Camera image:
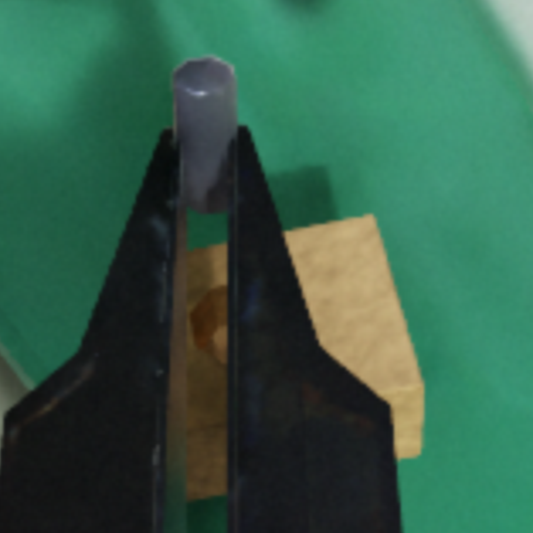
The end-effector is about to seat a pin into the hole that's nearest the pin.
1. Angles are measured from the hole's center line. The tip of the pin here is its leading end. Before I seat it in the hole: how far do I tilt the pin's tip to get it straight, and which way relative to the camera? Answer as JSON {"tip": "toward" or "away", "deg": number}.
{"tip": "away", "deg": 5}
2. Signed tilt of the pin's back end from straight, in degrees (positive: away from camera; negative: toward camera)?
+5°
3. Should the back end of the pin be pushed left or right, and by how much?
Left, 5°
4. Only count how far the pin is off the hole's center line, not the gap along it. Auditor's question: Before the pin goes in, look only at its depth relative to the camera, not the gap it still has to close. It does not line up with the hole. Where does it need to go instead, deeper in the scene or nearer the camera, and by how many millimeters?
Deeper in the scene, 3 mm
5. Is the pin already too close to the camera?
Yes
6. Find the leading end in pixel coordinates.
(209, 194)
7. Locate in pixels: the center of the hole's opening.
(237, 321)
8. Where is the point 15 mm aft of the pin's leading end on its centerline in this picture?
(203, 79)
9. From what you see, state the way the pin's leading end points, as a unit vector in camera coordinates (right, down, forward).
[0.02, 0.68, 0.73]
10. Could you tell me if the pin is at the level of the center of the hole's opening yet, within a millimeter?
No
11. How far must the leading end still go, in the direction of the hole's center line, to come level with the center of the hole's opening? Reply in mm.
29 mm
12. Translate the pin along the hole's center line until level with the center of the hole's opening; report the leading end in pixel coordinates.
(237, 342)
